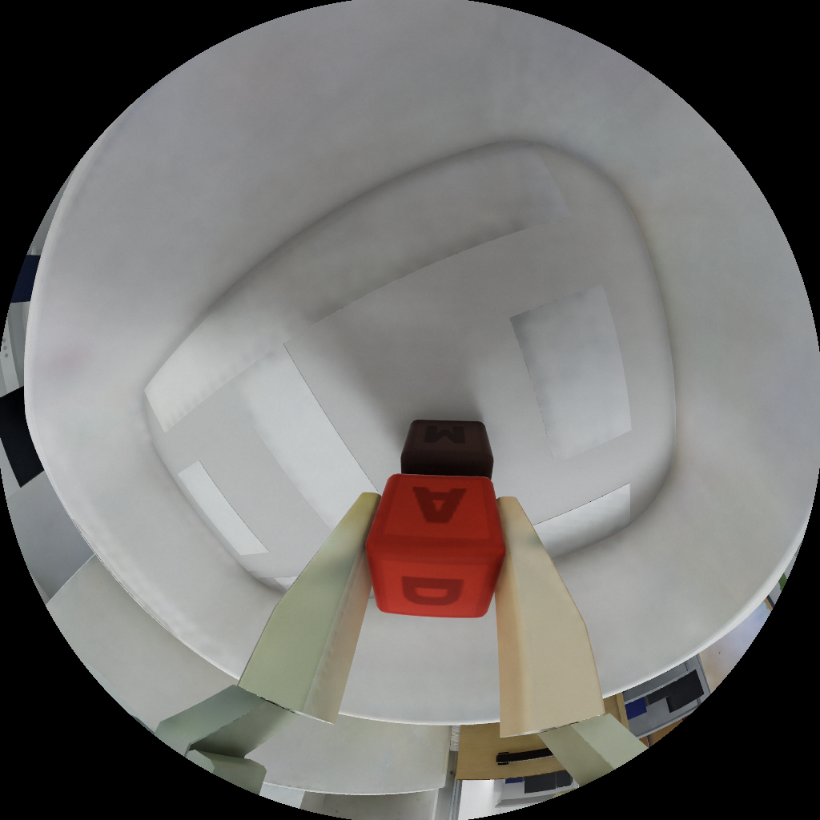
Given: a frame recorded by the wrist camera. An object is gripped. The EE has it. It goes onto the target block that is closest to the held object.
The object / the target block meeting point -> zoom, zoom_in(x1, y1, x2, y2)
zoom_in(330, 390, 560, 620)
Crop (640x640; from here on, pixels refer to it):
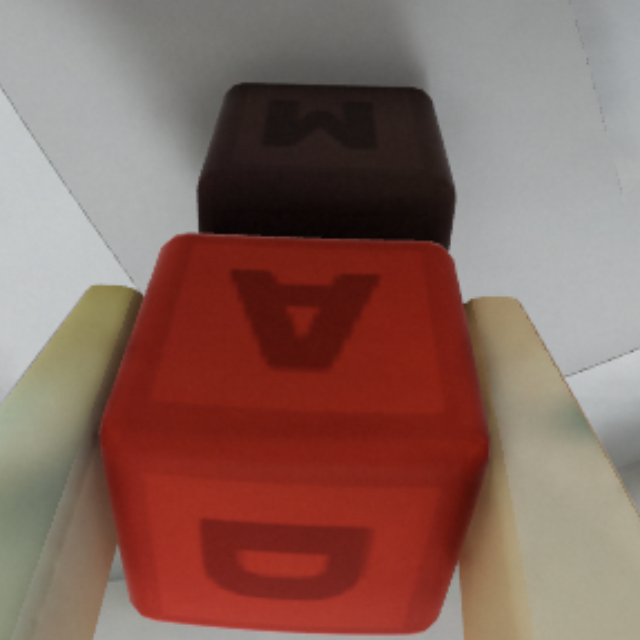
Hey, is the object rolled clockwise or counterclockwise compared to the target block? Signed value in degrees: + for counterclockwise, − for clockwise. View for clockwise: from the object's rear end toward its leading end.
0
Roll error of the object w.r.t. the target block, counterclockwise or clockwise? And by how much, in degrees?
0°
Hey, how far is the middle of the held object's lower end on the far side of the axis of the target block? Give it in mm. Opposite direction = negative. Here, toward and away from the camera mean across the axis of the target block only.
0.6
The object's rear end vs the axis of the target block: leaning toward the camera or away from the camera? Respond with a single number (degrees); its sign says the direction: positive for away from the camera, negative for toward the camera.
-1
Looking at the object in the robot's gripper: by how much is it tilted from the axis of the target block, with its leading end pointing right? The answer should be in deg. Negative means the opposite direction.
0
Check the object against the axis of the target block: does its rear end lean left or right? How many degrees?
0°
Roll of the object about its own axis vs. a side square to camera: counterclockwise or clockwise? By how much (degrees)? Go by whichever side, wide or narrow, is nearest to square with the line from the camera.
1° counterclockwise
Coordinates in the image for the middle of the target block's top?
(321, 293)
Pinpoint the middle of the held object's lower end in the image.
(303, 339)
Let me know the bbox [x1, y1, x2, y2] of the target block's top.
[199, 187, 454, 379]
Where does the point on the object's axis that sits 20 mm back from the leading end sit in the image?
(295, 456)
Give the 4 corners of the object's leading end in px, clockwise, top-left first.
(167, 224), (448, 234), (416, 429), (181, 418)
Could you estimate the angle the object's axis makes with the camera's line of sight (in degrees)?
40
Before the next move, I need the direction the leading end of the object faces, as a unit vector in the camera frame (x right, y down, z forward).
[0.12, -0.34, 0.93]
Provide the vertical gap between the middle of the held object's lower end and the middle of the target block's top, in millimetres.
9.0
